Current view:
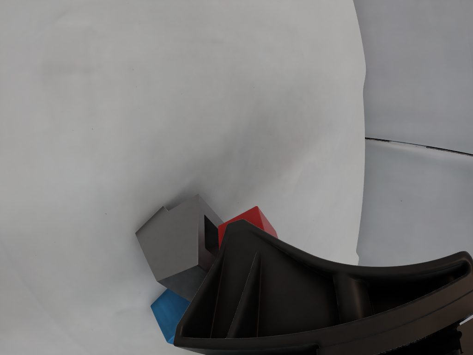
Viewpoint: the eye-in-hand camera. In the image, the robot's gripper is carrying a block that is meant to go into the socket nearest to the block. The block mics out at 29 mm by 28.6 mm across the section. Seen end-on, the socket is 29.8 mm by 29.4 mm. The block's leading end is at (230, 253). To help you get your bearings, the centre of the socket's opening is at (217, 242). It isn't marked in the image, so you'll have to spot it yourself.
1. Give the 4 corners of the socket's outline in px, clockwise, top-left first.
(204, 214), (227, 238), (231, 271), (204, 248)

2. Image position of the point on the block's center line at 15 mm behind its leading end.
(251, 244)

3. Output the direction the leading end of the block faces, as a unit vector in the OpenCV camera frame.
[-0.85, 0.50, 0.19]

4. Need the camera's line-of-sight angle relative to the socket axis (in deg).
68

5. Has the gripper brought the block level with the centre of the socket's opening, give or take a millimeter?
No

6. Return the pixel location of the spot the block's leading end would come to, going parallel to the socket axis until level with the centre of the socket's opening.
(225, 256)
